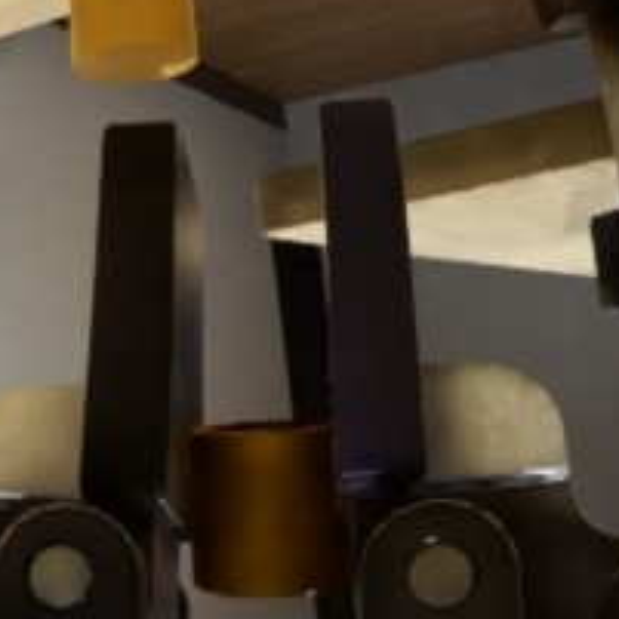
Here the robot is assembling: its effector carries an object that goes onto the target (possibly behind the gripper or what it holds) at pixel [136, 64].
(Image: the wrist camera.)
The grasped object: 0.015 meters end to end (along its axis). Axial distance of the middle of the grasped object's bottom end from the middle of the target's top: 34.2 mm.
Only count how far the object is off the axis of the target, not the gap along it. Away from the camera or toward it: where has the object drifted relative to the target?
Away from it

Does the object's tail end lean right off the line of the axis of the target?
no

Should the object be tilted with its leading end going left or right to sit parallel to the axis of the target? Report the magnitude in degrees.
left, 4°

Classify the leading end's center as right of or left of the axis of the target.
right

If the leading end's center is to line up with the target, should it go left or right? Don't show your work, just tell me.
left
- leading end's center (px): (266, 425)
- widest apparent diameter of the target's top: 125 px
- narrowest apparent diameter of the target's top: 38 px
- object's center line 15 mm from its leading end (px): (273, 577)
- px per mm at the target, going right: 10.8
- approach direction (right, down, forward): [-0.11, -0.96, 0.26]
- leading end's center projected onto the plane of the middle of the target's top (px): (225, 79)
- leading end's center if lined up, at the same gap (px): (175, 441)
